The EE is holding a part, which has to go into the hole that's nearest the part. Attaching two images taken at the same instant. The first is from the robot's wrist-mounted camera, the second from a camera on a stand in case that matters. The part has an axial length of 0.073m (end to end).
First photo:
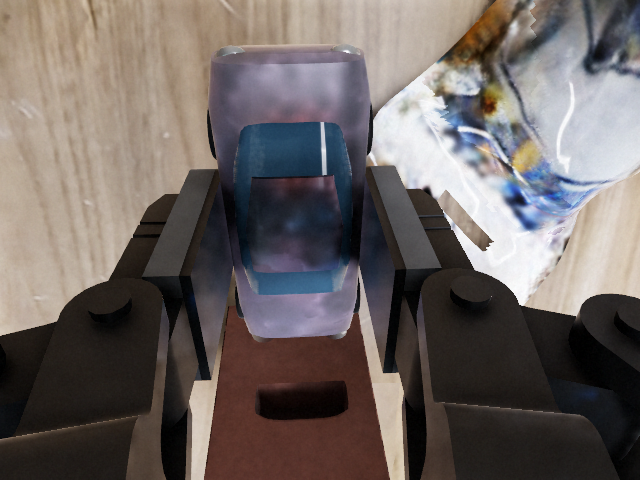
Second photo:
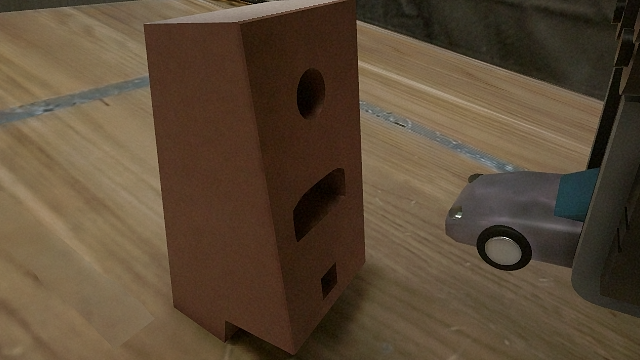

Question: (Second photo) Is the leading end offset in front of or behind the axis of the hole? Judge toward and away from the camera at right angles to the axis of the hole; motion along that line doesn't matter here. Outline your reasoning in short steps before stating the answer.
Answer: The second photo: leading end at x=454, y=203, hole at x=321, y=199
The first photo: leading end at x=299, y=333, hole at x=301, y=400
Let g be the gap along the axis, d the offset away from the second photo's camera, and s the offset downward in the second photo
s ≈ -7.7 mm
In the second photo it looks 33.1 mm out along the axis: 0.87 g + 0.49 d + 0.02 s = 33.1
In the first photo it looks 0.0 mm across the axis (right is positive): -0.83 d + 0.55 s = 0.0
Solving: g = 41.1 mm, d = -5.1 mm
Answer: In front
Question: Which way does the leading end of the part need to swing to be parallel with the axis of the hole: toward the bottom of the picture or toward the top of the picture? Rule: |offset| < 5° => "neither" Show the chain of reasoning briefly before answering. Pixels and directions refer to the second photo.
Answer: Leading end at x=454, y=203
20 mm back along its center line: x=543, y=217
If it were straight, that would be at x=542, y=222
The difference has a component of 4.8 px toward the top of the picture
At about 4.35 px/mm, that's 4.8 / 4.35 = 1.1 mm
Its rear end leans asin(1.1 / 20) = 3° that way, so its leading end points toward the bottom of the picture
Answer: neither
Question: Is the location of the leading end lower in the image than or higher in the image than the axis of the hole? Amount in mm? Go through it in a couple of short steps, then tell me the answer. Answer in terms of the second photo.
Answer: Leading end at x=454, y=203, hole at x=321, y=199
Gap along the axis ≈ 41.1 mm
Pushed straight in, it lands at x=319, y=173
Its miss has a component of 24.5 px toward the top of the picture
Scale that way ≈ 3.18 px/mm
Offset = 24.5 / 3.18 = 7.7 mm
Answer: Higher, 7.7 mm
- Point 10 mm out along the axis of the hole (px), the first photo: x=301, y=380
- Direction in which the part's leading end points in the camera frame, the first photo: [0.00, 0.78, 0.63]
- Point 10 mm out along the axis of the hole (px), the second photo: x=349, y=206
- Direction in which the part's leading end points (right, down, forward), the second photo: [-0.84, -0.13, 0.53]
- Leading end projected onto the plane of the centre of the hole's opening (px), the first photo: x=302, y=425
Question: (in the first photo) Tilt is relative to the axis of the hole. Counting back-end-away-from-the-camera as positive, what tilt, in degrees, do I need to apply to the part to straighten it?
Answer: 4 degrees
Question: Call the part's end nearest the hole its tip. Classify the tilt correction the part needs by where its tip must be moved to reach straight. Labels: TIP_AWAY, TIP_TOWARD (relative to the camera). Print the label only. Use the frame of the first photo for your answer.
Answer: TIP_TOWARD
